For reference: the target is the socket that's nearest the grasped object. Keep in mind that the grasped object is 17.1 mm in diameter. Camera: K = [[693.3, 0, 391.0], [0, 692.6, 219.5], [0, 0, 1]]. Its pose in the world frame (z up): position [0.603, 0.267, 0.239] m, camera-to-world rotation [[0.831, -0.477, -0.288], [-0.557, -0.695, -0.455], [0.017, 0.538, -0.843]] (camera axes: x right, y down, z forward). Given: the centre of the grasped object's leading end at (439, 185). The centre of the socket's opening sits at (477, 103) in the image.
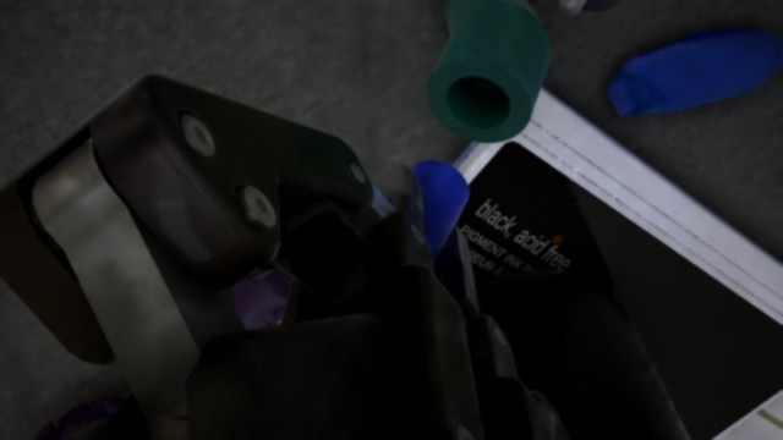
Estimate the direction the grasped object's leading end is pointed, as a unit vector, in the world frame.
[0.46, -0.06, -0.89]
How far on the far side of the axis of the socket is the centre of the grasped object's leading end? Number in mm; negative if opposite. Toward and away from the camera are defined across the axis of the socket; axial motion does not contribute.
8.7
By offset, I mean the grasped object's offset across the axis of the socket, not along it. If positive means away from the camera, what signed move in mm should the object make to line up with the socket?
-8.7 mm
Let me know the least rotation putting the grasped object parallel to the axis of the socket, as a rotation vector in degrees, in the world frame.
[6, 0, 3]
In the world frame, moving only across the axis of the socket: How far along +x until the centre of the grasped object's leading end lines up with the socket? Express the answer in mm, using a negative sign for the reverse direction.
6.4
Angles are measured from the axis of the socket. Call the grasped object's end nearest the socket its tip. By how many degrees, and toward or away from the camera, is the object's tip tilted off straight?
4 degrees, away from the camera.
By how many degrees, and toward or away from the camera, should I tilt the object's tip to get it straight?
4 degrees, toward the camera.
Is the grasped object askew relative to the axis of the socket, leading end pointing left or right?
Right
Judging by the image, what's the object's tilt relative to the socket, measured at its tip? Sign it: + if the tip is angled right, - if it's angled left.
5°
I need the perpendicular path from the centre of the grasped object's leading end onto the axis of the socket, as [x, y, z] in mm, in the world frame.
[6.4, 4.8, 3.6]
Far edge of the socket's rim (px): (468, 125)
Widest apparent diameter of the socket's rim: 66 px
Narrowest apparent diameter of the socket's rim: 50 px
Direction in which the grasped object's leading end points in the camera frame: [0.40, -0.66, 0.64]
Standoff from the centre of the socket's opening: 25.1 mm
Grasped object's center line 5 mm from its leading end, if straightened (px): (433, 198)
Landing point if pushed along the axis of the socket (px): (465, 122)
